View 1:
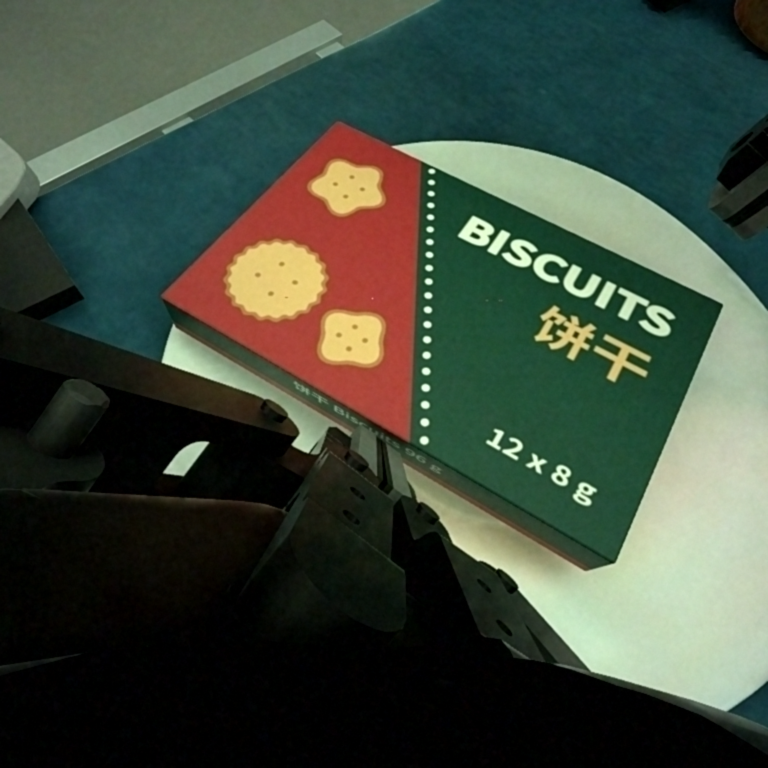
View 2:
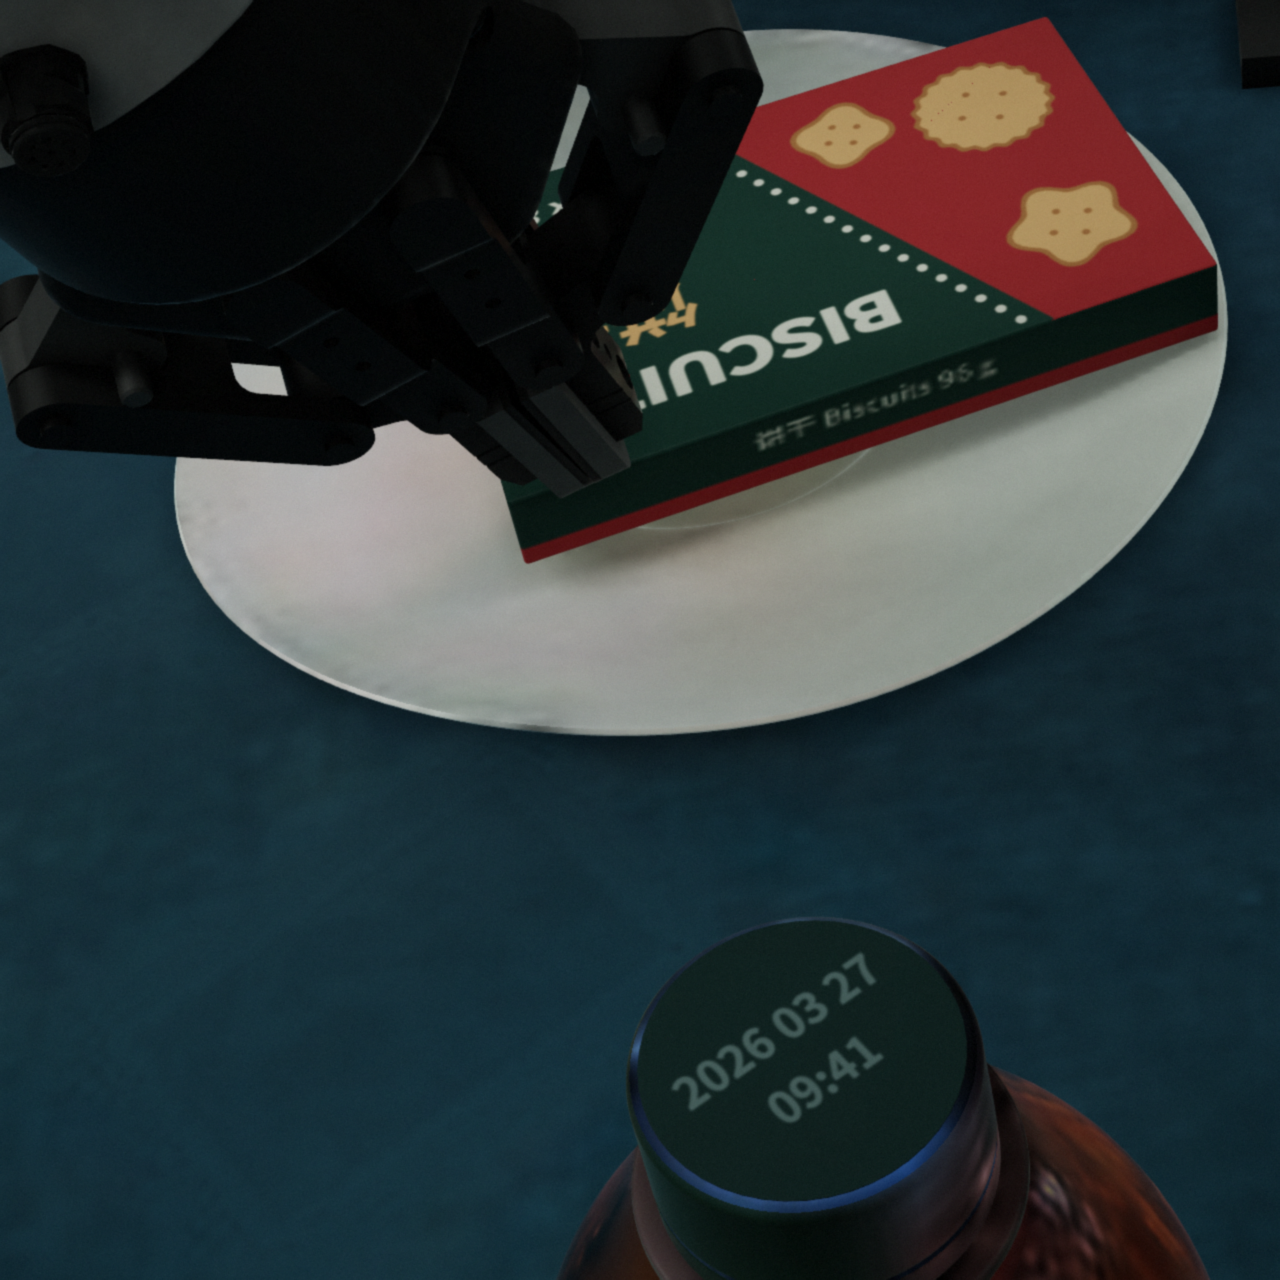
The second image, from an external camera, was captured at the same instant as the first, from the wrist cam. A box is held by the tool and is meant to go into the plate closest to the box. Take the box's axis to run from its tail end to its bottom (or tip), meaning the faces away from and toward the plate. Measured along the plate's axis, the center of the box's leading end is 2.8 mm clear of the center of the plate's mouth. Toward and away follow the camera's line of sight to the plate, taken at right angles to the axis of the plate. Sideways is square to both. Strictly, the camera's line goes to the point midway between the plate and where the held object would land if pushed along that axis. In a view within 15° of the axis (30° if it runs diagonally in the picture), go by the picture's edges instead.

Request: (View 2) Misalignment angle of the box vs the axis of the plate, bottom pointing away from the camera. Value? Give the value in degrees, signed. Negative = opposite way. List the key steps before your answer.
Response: If it were straight, the box would be seen about 50° from end-on
It's seen about 50° from end-on
Its tail end leans 50 - 50 = 0°
=> 0
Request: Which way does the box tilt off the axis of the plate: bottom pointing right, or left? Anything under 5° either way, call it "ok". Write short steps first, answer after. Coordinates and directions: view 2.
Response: Bottom at (806, 306)
10 mm back along its center line: (800, 268)
If it were straight, that would be at (800, 268)
The difference has a component of 0.3 px right
At about 4.99 px/mm, that's 0.3 / 4.99 = 0.1 mm
Its tail end leans asin(0.1 / 10) = 1° that way, so its bottom points left
=> ok
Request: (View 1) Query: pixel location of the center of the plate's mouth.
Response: (508, 384)
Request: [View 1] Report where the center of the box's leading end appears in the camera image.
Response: (446, 329)
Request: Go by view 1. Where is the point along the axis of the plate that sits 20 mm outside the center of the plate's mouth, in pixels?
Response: (529, 354)
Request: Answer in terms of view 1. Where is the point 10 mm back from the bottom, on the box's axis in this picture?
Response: (452, 312)
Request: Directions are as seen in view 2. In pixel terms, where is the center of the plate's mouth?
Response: (681, 341)
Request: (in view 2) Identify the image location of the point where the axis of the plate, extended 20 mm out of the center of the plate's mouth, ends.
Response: (664, 265)
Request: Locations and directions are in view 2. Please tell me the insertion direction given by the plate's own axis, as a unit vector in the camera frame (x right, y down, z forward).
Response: [0.18, 0.67, 0.72]
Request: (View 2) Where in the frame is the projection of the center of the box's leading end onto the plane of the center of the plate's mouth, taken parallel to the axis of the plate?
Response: (808, 316)
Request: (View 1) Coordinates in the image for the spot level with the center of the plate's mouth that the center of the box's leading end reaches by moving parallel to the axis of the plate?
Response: (444, 334)
